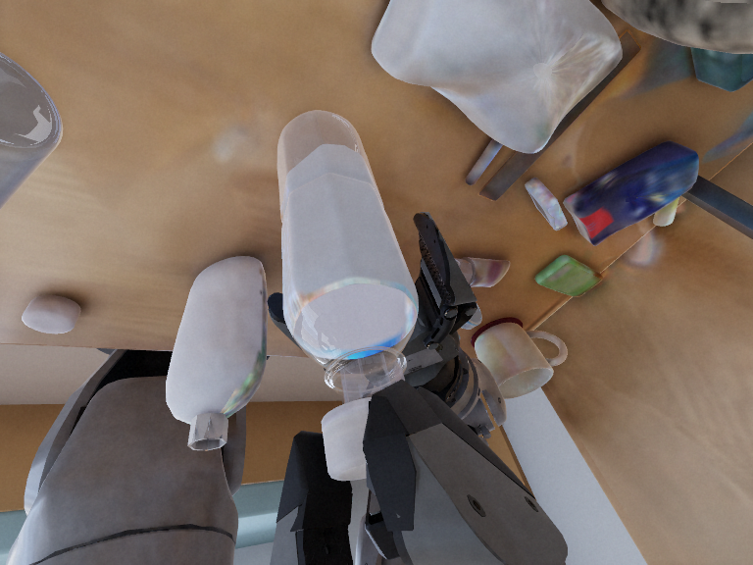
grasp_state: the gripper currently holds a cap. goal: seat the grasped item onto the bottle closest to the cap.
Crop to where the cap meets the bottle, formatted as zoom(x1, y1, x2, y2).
zoom(300, 340, 480, 520)
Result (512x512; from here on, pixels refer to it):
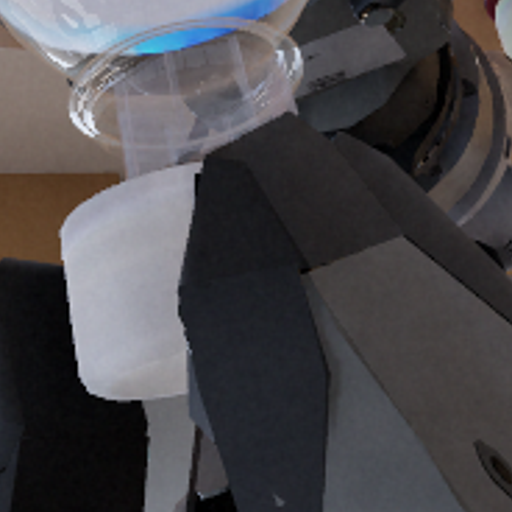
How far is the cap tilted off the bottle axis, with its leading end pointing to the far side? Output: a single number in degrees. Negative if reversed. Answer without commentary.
-4
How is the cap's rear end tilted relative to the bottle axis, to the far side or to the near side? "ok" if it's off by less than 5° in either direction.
ok
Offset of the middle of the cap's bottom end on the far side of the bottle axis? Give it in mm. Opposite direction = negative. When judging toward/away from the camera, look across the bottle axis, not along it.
-4
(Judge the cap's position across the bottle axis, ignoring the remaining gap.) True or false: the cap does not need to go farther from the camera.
False
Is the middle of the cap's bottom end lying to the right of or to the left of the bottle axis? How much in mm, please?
left, 5 mm
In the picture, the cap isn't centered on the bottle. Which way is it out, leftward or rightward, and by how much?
Leftward, 5 mm
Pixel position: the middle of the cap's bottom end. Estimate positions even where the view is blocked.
[183, 208]
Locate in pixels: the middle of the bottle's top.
[218, 180]
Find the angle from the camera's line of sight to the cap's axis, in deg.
73°
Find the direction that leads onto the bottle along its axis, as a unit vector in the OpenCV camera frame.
[-0.21, -0.72, 0.66]
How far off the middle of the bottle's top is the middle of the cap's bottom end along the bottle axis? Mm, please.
4 mm
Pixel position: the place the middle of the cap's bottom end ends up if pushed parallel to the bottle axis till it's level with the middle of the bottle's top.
[177, 178]
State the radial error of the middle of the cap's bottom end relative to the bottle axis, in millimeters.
6 mm
